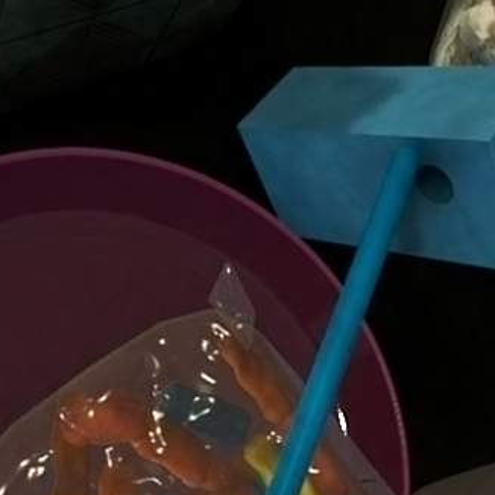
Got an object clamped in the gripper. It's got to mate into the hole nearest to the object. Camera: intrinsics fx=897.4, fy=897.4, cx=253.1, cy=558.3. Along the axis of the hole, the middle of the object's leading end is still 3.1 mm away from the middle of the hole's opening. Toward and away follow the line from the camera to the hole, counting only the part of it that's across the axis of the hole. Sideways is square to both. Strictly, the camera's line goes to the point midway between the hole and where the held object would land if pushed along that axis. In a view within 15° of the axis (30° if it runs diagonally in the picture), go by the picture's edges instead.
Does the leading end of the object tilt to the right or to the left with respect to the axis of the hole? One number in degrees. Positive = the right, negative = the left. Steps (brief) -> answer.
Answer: Leading end at (407, 155)
50 mm back along its center line: (349, 312)
If it were straight, that would be at (290, 286)
The difference has a component of 61.7 px to the right
At about 4.18 px/mm, that's 61.7 / 4.18 = 14.8 mm
Its tail end leans asin(14.8 / 50) = 17° that way, so its leading end points to the left
So: -17
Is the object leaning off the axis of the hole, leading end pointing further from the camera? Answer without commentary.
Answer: yes
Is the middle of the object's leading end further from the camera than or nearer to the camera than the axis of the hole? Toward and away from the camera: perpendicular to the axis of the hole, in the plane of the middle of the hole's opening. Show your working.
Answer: Leading end at (407, 155), hole at (434, 184)
Gap along the axis ≈ 3.1 mm
Pushed straight in, it lands at (414, 147)
Its miss has a component of 12.1 px nearer to the camera
Scale that way ≈ 2.62 px/mm
Offset = 12.1 / 2.62 = 4.6 mm
So: nearer
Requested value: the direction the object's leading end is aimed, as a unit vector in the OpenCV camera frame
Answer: [0.33, -0.89, 0.31]
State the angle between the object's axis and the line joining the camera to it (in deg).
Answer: 47 degrees
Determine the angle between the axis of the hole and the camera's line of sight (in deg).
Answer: 52 degrees
